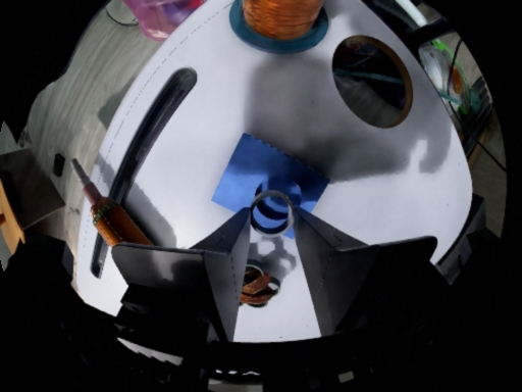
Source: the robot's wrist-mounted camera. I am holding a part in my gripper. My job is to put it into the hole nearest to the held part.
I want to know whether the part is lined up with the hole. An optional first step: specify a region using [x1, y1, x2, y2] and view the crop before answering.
[220, 170, 330, 280]
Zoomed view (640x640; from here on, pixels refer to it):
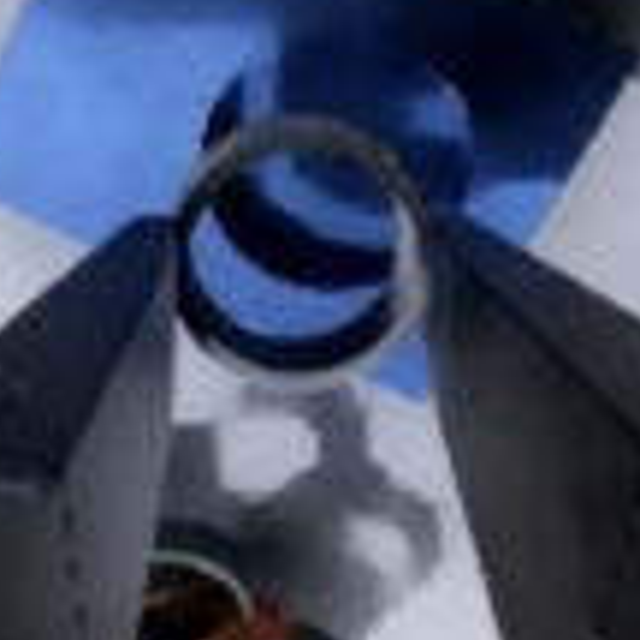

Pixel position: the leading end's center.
(295, 237)

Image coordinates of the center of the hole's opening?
(338, 165)

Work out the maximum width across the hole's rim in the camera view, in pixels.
273 px

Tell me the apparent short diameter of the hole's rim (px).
259 px

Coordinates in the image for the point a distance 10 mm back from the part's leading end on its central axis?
(303, 265)

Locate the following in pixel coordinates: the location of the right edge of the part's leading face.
(417, 212)

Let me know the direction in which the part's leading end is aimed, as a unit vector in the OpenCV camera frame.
[-0.02, -0.20, 0.98]

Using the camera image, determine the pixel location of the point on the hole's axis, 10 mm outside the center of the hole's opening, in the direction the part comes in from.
(346, 195)

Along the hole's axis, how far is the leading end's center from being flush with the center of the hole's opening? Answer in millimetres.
7.8 mm

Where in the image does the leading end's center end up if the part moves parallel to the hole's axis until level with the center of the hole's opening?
(292, 211)

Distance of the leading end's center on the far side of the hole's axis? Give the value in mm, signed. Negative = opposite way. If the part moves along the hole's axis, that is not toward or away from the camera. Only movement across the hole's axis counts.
4.5

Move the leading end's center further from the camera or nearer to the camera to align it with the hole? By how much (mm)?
Nearer, 4.5 mm

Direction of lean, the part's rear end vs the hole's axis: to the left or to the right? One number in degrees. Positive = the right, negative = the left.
3

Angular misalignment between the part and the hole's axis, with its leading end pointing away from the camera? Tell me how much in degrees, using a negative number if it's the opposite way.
6
